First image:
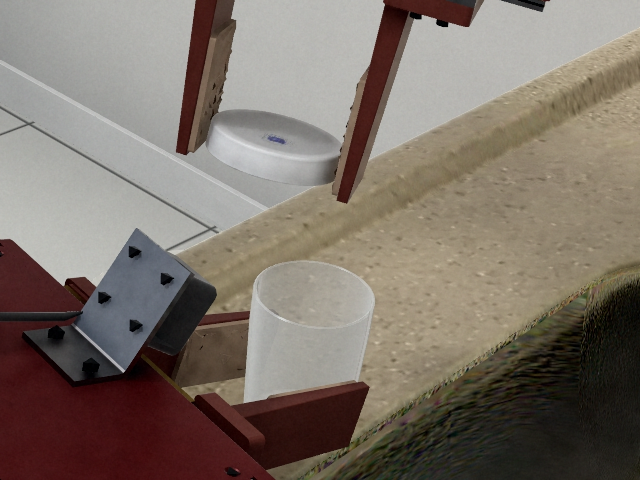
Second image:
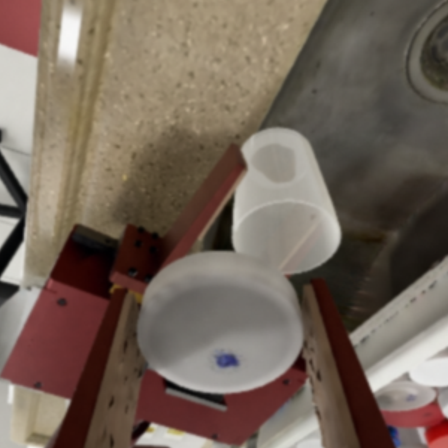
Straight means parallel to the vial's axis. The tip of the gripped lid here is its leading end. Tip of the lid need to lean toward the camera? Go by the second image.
Yes
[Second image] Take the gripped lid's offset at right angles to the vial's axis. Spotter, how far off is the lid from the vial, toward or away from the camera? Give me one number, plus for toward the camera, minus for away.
+11.9 mm
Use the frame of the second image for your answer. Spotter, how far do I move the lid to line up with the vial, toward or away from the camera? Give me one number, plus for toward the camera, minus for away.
-11.9 mm
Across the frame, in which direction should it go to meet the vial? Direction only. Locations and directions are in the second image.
right
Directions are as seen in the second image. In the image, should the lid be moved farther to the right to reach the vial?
Yes
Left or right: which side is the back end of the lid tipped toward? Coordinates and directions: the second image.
Right
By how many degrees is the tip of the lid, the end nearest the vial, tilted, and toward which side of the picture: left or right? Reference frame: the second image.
4° to the left
